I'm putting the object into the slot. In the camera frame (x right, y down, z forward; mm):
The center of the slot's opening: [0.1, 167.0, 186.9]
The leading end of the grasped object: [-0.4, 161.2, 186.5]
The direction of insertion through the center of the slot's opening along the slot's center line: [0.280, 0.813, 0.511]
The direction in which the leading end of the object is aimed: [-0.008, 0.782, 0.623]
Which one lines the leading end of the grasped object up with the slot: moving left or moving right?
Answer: left
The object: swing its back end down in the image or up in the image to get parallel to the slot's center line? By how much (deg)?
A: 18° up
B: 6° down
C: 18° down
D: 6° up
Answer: D
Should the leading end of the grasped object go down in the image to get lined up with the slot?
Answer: yes
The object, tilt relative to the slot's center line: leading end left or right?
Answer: left
